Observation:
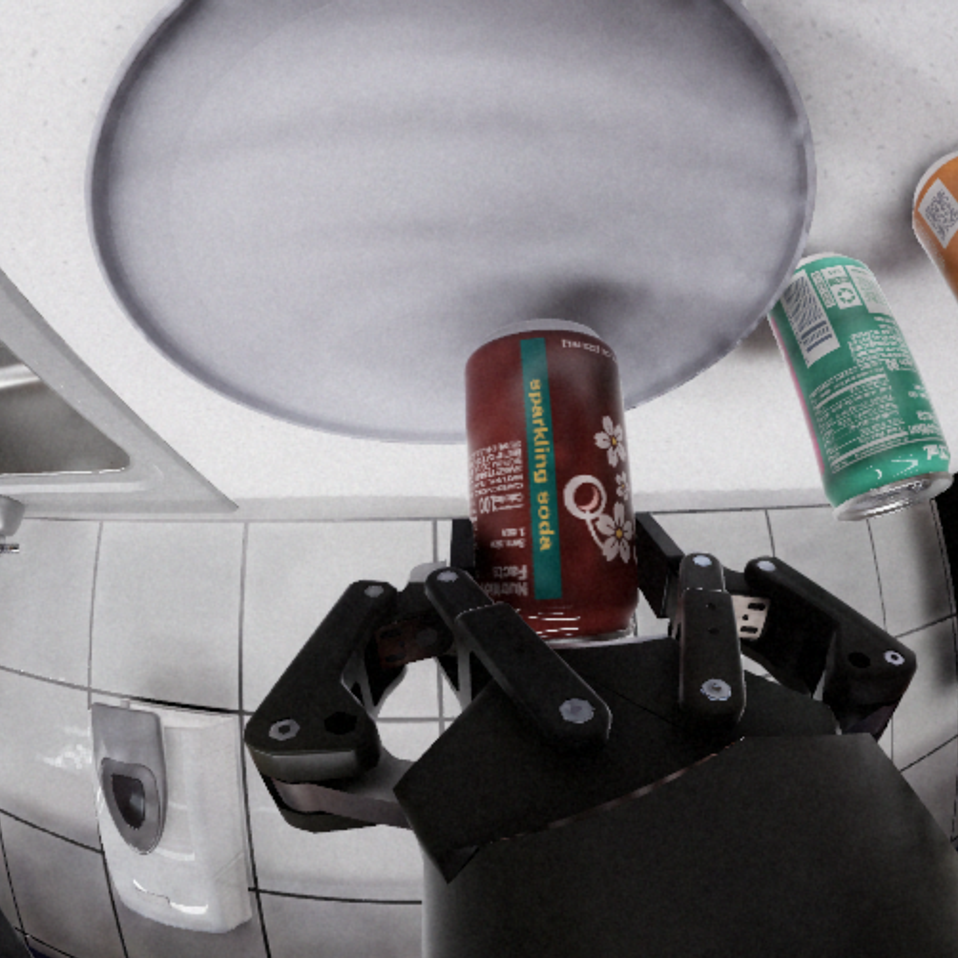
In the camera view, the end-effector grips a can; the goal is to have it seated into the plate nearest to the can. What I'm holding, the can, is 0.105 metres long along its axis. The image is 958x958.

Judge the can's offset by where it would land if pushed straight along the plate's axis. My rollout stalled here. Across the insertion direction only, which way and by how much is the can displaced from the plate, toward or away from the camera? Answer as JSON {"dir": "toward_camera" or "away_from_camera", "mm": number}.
{"dir": "away_from_camera", "mm": 21}
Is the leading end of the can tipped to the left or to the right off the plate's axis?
right
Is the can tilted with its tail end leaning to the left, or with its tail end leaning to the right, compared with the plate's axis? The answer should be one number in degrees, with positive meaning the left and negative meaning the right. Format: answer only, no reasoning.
2
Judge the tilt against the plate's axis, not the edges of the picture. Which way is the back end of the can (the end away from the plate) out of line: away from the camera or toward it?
Away from the camera
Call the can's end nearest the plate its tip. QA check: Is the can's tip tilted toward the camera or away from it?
The tip is tilted 10° toward the camera.
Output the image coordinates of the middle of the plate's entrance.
(452,291)
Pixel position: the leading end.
(539,346)
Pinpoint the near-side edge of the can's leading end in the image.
(542,317)
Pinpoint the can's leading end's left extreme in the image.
(477,350)
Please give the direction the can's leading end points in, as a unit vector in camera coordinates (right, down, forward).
[-0.03, -0.99, 0.16]
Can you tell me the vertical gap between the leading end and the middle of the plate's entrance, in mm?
13
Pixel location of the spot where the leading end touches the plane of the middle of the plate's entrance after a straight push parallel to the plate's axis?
(536,321)
